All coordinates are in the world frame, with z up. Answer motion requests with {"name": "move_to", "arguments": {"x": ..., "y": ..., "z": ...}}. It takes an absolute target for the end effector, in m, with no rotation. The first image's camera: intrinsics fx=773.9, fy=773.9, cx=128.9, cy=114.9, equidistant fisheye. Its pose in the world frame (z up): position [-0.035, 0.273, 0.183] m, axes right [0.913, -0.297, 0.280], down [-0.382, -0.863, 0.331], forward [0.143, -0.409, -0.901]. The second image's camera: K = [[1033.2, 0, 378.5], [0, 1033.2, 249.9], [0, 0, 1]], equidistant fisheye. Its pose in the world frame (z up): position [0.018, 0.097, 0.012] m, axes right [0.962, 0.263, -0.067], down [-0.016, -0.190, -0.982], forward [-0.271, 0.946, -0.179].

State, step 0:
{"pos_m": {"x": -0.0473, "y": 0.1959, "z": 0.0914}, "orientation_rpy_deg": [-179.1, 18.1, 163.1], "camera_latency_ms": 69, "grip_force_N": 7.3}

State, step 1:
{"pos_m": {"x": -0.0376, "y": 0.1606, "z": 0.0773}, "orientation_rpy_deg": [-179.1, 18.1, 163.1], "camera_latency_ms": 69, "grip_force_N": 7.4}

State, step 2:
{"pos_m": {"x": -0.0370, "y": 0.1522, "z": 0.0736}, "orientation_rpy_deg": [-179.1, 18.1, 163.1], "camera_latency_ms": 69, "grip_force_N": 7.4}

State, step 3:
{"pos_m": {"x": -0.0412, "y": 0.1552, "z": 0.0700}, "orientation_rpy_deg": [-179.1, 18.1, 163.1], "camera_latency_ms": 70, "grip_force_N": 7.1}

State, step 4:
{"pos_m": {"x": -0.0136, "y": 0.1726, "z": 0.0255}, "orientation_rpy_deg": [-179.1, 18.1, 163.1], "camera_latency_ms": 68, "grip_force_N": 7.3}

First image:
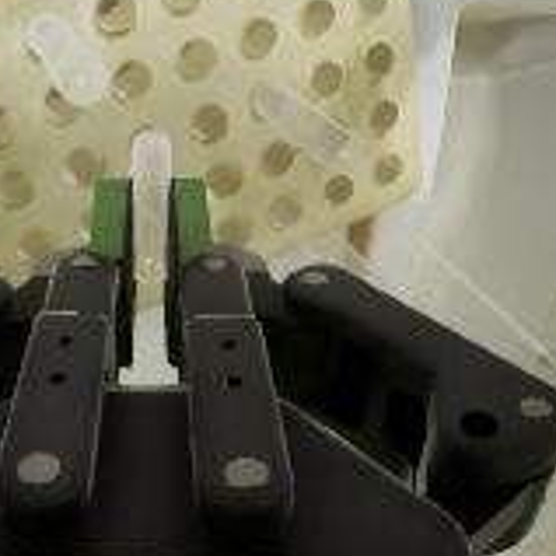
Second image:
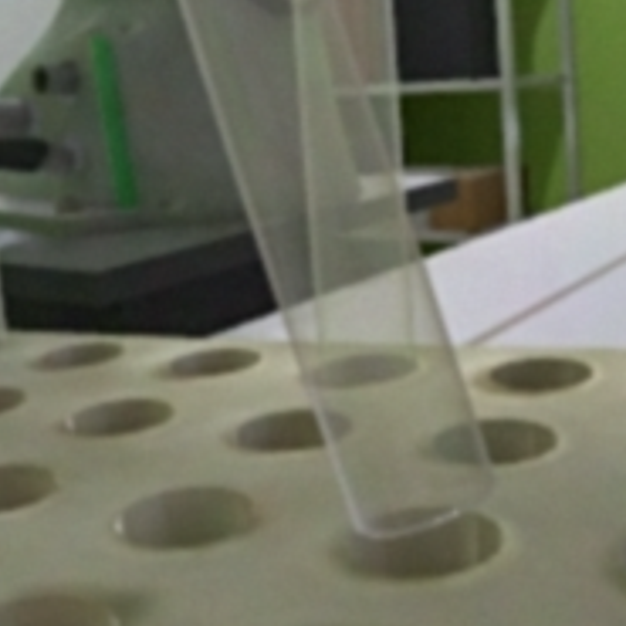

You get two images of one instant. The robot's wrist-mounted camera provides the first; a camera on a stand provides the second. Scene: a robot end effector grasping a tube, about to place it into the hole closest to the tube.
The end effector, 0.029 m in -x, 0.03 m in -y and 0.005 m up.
{"name": "move_to", "arguments": {"x": -0.0426, "y": 0.1426, "z": 0.0305}}
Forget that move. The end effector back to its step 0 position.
{"name": "move_to", "arguments": {"x": -0.0473, "y": 0.1959, "z": 0.0914}}
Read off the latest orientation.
[-179.1, 18.1, 163.1]
